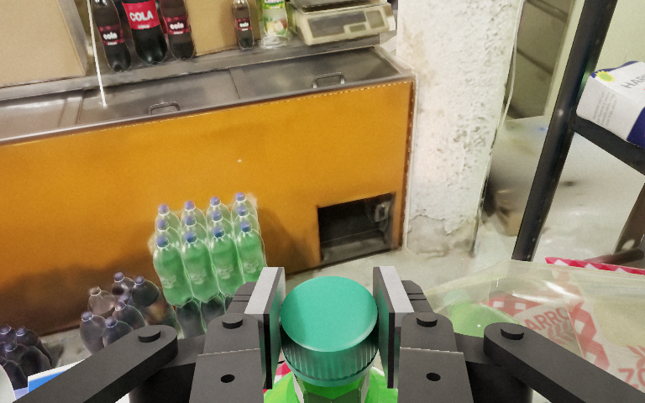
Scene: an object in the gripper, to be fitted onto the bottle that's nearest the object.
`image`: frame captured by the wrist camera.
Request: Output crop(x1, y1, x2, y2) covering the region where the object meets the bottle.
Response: crop(260, 260, 400, 400)
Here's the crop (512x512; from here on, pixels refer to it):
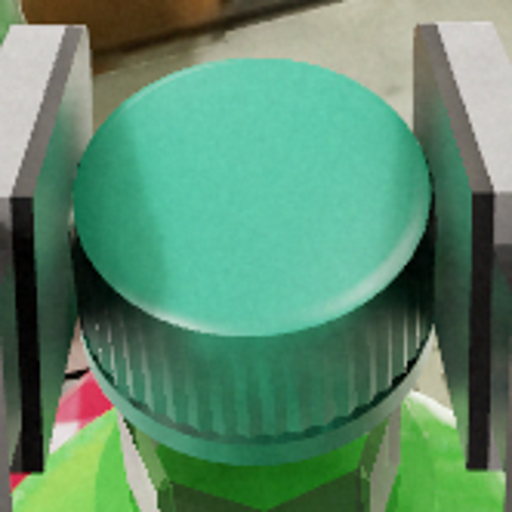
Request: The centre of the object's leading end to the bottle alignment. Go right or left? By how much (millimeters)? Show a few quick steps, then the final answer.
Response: Lower end at (257, 304), bottle at (258, 391)
Gap along the axis ≈ 10.6 mm
Pushed straight on, it lands at (262, 376)
Its miss has a component of 4.4 px right
Scale that way ≈ 10.89 px/mm
Offset = 4.4 / 10.89 = 0.4 mm
So: 0.4 mm left
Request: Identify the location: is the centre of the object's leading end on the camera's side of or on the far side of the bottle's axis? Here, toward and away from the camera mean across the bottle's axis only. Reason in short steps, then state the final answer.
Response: Lower end at (257, 304), bottle at (258, 391)
Gap along the axis ≈ 10.6 mm
Pushed straight on, it lands at (262, 376)
Its miss has a component of 14.7 px away from the camera
Scale that way ≈ 9.53 px/mm
Offset = 14.7 / 9.53 = 1.5 mm
So: far side
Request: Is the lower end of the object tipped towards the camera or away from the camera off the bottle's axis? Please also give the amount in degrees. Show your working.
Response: Lower end at (257, 304)
10 mm back along its center line: (253, 229)
If it were straight, that would be at (252, 230)
The difference has a component of 0.2 px away from the camera
At about 9.41 px/mm, that's 0.2 / 9.41 = 0.0 mm
Its back end leans asin(0.0 / 10) = 0° that way
So: 0°
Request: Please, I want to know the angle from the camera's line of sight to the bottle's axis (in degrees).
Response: 34
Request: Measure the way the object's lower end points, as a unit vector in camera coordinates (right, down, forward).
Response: [0.05, 0.81, 0.58]
